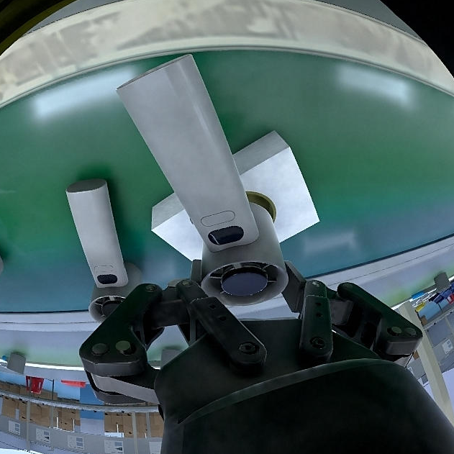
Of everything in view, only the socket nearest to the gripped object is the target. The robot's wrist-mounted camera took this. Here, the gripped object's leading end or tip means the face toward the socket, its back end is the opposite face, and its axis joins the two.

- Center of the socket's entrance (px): (240, 221)
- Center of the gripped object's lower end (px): (238, 227)
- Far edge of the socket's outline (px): (247, 242)
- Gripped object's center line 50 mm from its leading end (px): (244, 282)
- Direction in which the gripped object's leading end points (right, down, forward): [0.00, -0.73, 0.68]
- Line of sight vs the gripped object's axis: 46°
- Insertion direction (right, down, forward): [-0.14, -0.72, 0.68]
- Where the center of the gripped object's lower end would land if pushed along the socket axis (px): (236, 220)

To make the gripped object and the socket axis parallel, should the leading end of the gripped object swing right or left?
Left

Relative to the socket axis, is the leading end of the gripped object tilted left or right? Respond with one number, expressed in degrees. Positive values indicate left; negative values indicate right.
-8

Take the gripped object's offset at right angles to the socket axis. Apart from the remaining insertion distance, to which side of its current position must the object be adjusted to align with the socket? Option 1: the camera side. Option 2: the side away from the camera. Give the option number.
2

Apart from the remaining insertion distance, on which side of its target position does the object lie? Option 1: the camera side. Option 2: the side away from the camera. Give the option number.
1
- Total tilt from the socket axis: 8°
